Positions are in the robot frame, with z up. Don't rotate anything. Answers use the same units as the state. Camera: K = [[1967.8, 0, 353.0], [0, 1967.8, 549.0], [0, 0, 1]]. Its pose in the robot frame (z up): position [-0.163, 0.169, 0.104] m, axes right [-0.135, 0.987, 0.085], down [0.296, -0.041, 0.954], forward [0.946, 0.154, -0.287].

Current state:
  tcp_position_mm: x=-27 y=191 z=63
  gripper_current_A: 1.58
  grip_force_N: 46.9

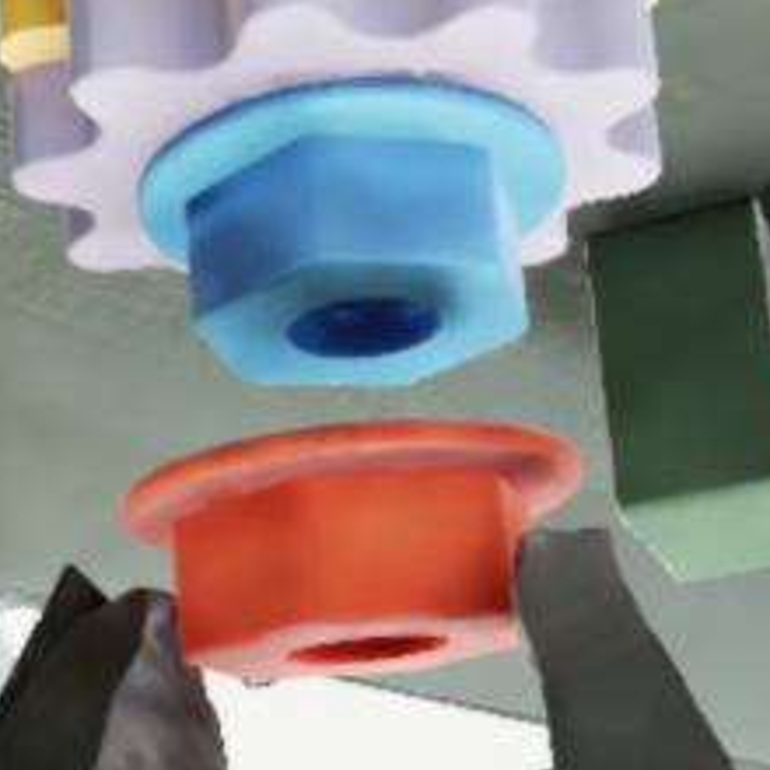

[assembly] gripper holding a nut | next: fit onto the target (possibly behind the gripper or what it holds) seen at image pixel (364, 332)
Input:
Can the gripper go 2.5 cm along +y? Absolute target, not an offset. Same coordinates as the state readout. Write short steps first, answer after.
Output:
Now at x=-27 y=191 z=63
Move by x=0 y=25 z=0
x: -27 + 0 = -27
y: 191 + 25 = 216
z: 63 + 0 = 63
Answer: x=-27 y=216 z=63

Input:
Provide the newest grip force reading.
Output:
46.9 N

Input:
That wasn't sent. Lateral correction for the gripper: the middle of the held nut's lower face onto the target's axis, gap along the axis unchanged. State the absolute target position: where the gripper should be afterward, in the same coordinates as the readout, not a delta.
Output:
x=-23 y=194 z=63
